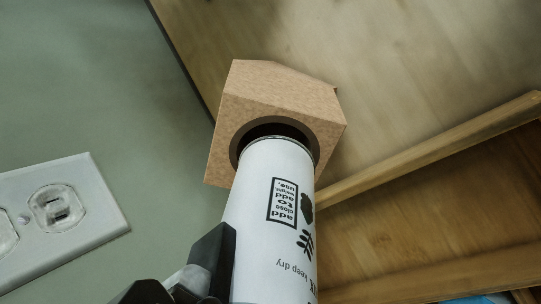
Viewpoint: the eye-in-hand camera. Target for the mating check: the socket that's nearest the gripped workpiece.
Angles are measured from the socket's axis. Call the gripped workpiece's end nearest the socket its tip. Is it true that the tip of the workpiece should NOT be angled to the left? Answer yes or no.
no

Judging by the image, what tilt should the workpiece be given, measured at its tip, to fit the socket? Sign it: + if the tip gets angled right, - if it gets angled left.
-5°

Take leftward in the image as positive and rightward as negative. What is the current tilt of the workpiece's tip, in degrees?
-5°

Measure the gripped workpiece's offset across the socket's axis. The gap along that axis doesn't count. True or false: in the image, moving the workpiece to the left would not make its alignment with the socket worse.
True

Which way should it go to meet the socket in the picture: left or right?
Left

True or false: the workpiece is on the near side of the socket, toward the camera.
True

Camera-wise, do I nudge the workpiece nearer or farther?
farther

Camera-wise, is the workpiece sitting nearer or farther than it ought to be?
nearer
